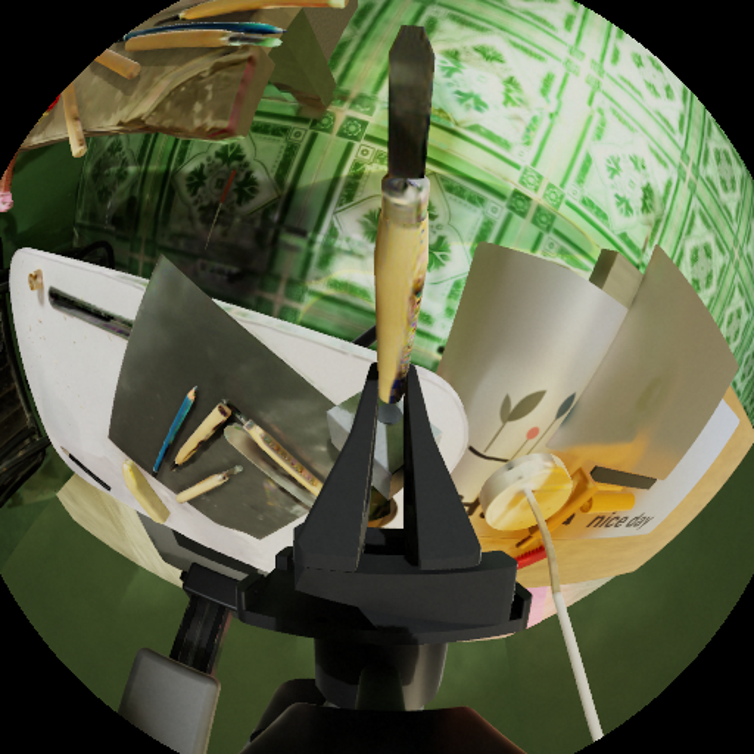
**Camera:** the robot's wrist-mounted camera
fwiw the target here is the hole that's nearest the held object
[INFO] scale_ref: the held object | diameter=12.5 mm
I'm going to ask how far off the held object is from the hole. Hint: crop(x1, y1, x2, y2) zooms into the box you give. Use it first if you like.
crop(310, 280, 460, 430)
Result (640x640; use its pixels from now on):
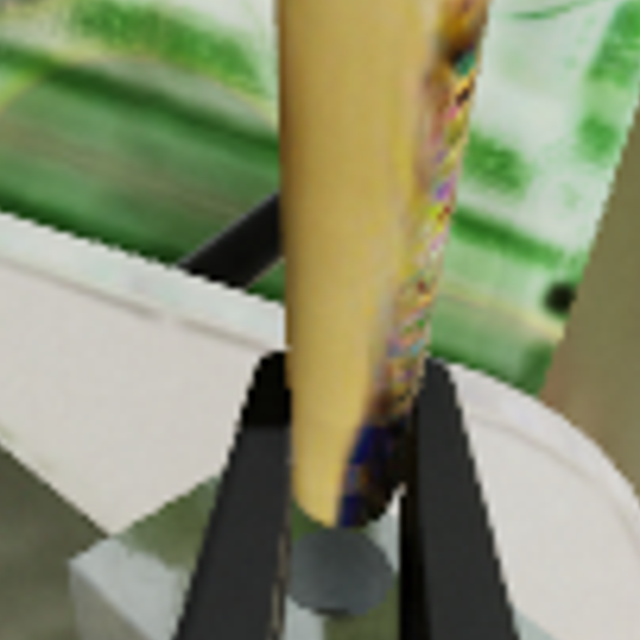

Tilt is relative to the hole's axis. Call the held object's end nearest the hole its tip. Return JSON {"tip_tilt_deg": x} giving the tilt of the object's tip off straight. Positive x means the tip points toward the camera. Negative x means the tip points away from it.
{"tip_tilt_deg": -24}

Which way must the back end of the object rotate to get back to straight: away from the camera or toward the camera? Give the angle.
Away from the camera, 24°

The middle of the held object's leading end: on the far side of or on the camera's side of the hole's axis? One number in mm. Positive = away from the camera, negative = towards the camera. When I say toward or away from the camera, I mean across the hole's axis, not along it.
+2.7

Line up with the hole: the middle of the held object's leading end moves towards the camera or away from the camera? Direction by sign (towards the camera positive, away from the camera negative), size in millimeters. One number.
+2.7

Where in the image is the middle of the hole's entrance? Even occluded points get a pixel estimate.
x=335, y=572

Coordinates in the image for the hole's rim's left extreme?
x=277, y=567

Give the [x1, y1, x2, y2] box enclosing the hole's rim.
[278, 529, 393, 617]

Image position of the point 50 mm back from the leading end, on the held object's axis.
x=362, y=264

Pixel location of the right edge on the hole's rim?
x=394, y=576

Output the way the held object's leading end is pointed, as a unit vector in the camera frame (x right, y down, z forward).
[0.02, 0.39, 0.92]

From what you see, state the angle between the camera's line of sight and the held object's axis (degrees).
20°

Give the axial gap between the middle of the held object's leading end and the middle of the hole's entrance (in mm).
13.4 mm

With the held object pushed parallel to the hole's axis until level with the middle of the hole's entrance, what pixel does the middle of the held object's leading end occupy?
x=339, y=555
